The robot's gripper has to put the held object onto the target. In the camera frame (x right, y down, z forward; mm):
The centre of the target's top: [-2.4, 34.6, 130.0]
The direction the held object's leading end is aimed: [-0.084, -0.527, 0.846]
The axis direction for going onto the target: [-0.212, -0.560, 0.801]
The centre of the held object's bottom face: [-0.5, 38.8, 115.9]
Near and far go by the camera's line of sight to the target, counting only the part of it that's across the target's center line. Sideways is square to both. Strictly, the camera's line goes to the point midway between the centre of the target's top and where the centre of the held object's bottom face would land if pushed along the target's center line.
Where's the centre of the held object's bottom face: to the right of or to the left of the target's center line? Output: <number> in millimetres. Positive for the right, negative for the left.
0

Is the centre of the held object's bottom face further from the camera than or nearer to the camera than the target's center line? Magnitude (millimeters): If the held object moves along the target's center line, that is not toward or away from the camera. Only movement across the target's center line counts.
Nearer, 5 mm

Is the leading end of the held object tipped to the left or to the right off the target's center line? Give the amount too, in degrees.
Right, 7 deg

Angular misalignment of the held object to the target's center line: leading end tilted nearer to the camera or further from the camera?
Further
